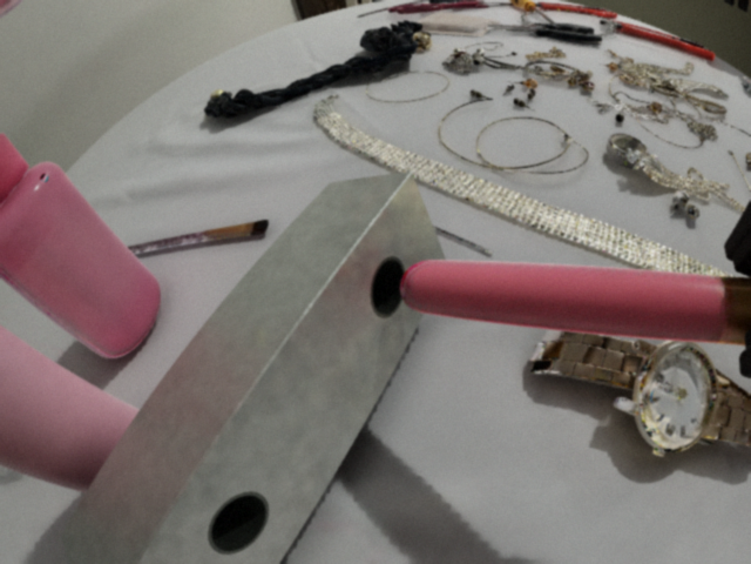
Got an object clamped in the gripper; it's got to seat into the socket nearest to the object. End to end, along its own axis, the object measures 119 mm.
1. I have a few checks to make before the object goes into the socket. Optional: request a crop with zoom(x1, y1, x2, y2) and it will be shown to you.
zoom(300, 140, 650, 490)
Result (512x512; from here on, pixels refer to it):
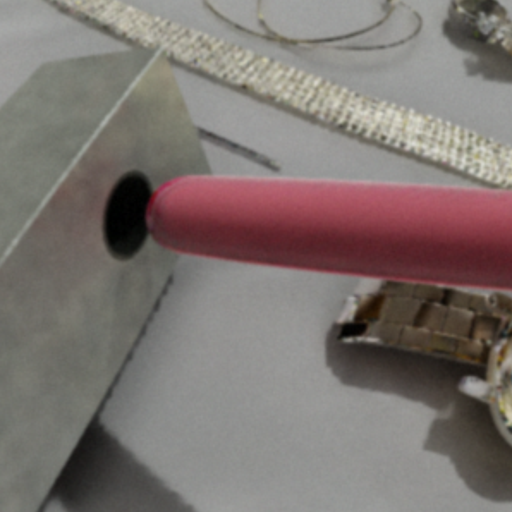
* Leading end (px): (151, 211)
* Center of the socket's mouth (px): (130, 215)
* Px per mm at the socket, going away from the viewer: 3.5
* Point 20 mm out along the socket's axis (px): (241, 226)
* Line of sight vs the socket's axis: 55°
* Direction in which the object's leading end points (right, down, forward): [-0.77, -0.06, 0.63]
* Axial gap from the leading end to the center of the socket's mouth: 0.0027 m
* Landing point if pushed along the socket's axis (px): (138, 210)
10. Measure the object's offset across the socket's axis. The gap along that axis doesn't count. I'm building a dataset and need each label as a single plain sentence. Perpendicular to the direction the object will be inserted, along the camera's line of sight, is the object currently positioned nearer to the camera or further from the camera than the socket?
It is positioned further from the camera.
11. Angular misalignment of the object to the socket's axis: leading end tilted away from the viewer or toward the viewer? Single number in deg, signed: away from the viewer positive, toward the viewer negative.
+2
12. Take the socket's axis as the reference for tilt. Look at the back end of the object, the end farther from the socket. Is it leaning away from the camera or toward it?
Toward it
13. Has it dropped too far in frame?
No
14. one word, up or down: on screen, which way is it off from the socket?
up
